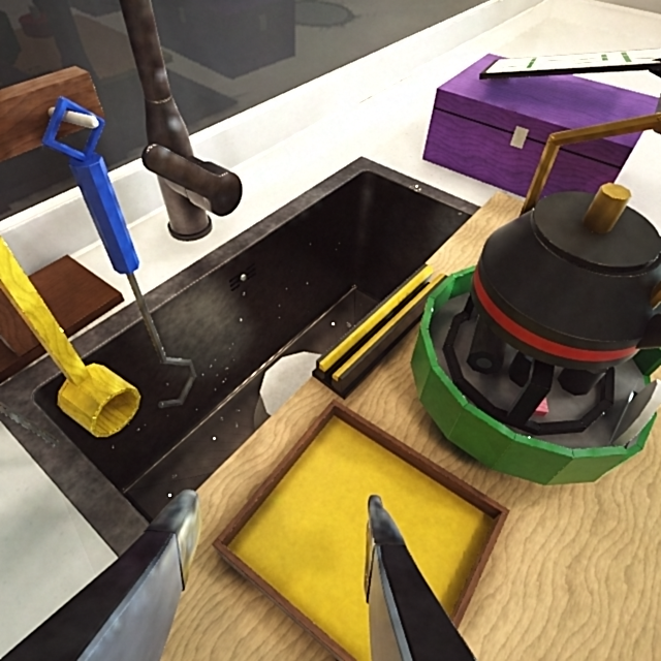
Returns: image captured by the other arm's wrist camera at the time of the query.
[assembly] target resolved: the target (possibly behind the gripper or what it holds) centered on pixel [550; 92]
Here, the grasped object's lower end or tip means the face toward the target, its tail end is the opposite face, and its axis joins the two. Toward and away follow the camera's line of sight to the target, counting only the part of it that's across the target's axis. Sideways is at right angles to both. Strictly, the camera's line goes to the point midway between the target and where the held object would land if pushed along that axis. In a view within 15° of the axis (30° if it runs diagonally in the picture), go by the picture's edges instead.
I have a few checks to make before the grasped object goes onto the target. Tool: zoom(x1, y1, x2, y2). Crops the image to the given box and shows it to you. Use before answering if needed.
zoom(251, 0, 661, 410)
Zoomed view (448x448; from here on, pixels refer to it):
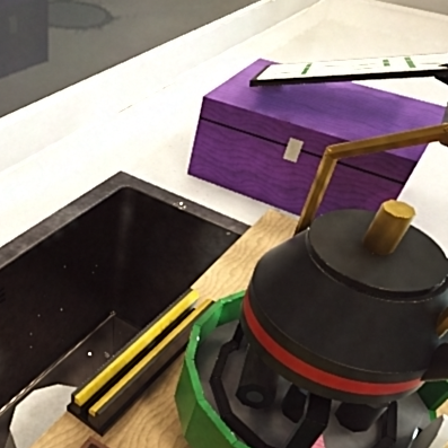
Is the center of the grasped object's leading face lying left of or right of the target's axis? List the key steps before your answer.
Lower end at (354, 72), target at (326, 101)
Gap along the axis ≈ 34.4 mm
Pushed straight on, it lands at (340, 107)
Its miss has a component of 15.1 px right
Scale that way ≈ 0.96 px/mm
Offset = 15.1 / 0.96 = 15.7 mm
Final answer: right
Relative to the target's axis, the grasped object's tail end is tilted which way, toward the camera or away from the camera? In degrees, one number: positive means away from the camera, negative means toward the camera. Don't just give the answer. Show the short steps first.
If it were straight, the grasped object would be seen about 74° from end-on
It's seen about 83° from end-on
Its tail end leans 83 - 74 = 9° away from the camera, so its lower end points toward the camera
Final answer: 9
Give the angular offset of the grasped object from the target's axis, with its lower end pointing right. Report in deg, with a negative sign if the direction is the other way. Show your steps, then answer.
Lower end at (354, 72)
10 mm back along its center line: (357, 61)
If it were straight, that would be at (359, 61)
The difference has a component of 2.4 px left
At about 1.05 px/mm, that's 2.4 / 1.05 = 2.3 mm
Its tail end leans asin(2.3 / 10) = 13° that way, so its lower end points right
Final answer: 13
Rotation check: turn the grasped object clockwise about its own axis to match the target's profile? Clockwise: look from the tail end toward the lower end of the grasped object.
yes
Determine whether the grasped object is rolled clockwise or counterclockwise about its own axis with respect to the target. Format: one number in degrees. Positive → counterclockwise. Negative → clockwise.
12
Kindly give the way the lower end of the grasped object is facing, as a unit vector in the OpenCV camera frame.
[0.10, 0.81, 0.58]
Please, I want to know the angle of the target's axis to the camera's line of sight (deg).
71°
